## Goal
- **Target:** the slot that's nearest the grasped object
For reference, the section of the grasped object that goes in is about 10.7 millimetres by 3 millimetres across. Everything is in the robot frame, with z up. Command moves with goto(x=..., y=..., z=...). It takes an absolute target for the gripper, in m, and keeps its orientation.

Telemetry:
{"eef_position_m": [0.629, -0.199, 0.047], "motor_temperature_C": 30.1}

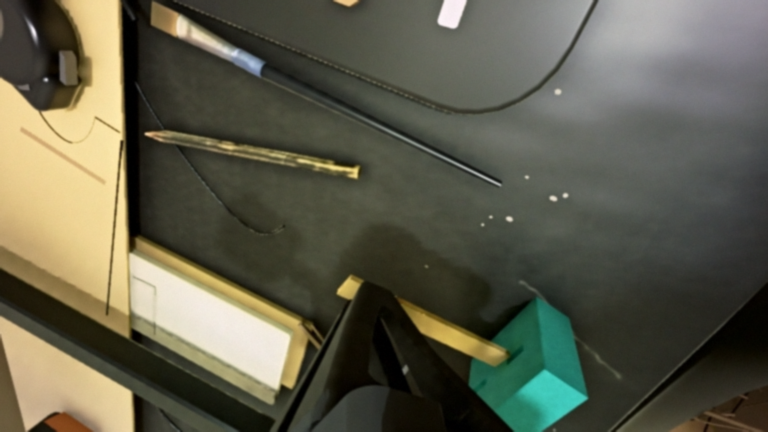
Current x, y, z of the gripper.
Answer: [0.629, -0.199, 0.047]
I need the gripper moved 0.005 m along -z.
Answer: goto(x=0.629, y=-0.199, z=0.042)
